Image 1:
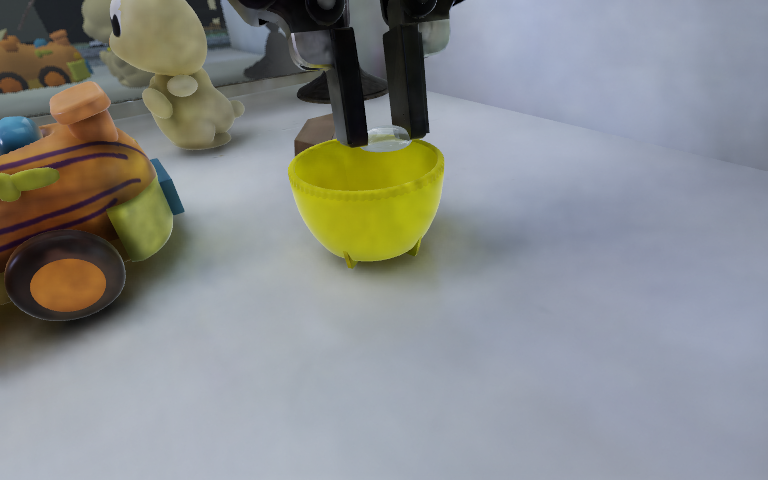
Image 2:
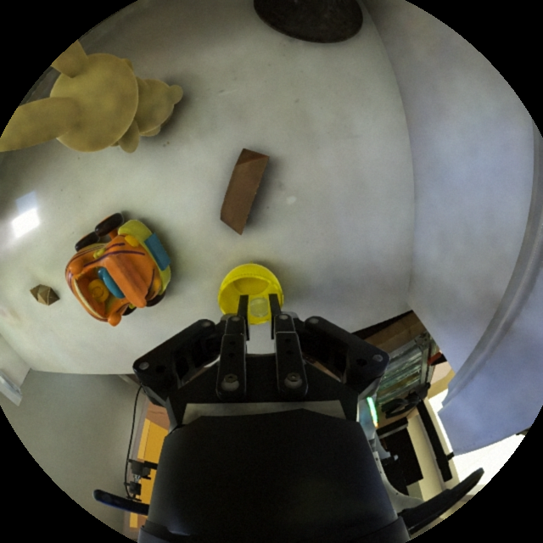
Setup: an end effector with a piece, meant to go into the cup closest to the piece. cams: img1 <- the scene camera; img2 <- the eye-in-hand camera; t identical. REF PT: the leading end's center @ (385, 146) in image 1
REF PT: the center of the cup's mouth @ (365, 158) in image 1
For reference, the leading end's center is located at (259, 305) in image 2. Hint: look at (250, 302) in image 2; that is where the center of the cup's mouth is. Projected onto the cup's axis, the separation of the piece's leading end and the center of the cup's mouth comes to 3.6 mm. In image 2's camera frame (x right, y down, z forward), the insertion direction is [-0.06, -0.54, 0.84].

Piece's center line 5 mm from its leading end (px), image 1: (384, 133)
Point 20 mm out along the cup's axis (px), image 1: (361, 103)
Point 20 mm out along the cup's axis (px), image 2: (250, 319)
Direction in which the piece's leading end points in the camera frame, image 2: [-0.07, -0.44, 0.89]
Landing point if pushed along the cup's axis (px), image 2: (259, 303)
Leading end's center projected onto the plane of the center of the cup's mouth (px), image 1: (386, 155)
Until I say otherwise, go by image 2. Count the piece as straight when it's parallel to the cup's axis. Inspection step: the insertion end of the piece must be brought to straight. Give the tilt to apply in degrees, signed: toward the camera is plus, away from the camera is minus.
6°
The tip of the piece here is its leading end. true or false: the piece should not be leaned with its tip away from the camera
true
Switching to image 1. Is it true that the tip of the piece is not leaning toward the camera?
No
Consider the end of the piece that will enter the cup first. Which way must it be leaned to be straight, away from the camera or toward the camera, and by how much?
Away from the camera, 6°
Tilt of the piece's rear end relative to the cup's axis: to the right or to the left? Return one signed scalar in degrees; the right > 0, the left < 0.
-1
